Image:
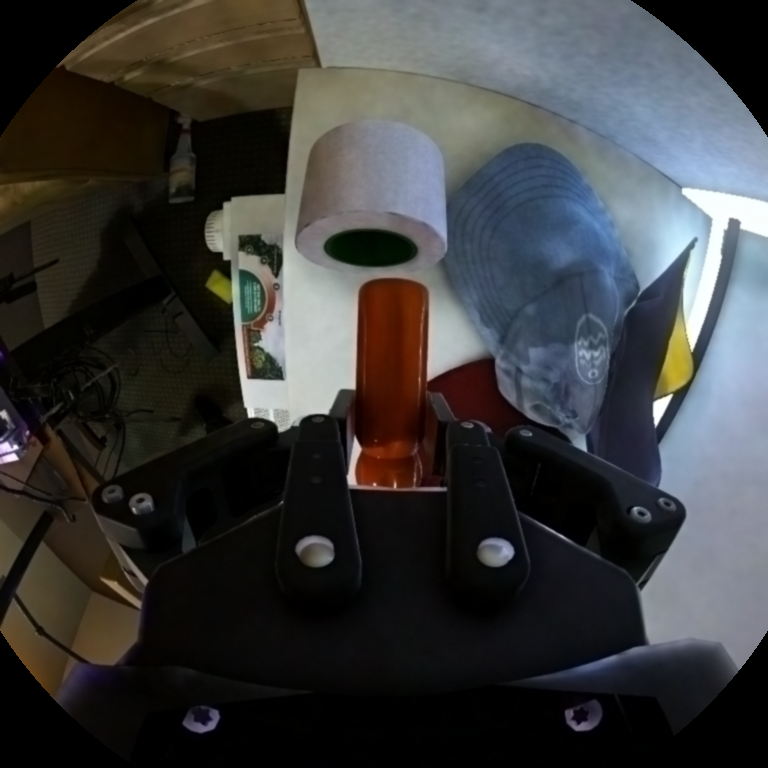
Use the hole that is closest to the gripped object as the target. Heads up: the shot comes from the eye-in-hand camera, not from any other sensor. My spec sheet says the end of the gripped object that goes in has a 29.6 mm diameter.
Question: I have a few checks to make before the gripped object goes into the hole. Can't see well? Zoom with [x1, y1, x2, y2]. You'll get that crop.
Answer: [270, 220, 730, 680]
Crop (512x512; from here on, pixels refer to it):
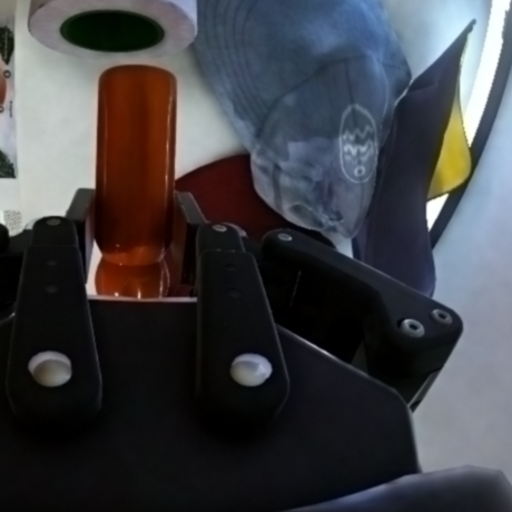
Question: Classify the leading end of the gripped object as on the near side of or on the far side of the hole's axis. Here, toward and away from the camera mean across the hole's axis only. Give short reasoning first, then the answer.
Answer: Leading end at (138, 71), hole at (112, 33)
Gap along the axis ≈ 13.5 mm
Pushed straight in, it lands at (139, 38)
Its miss has a component of 3.7 px to the far side
Scale that way ≈ 1.05 px/mm
Offset = 3.7 / 1.05 = 3.5 mm
So: far side
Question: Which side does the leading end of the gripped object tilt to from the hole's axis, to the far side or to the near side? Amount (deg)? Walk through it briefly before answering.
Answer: If it were straight, the gripped object would be seen about 71° from end-on
It's seen about 77° from end-on
Its back end leans 77 - 71 = 6° to the far side, so its leading end points to the near side
So: near side, 6°
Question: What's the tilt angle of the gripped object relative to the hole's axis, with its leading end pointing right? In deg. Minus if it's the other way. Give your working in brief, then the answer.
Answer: Leading end at (138, 71)
50 mm back along its center line: (134, 203)
If it were straight, that would be at (133, 205)
The difference has a component of 1.4 px right
At about 2.71 px/mm, that's 1.4 / 2.71 = 0.5 mm
Its back end leans asin(0.5 / 50) = 1° that way, so its leading end points left
So: -1
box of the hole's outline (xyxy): [65, 12, 158, 50]
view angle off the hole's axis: 65°
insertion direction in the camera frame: [0.04, -1.00, 0.01]
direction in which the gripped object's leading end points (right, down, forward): [0.03, -0.99, -0.10]
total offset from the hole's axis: 10.9 mm
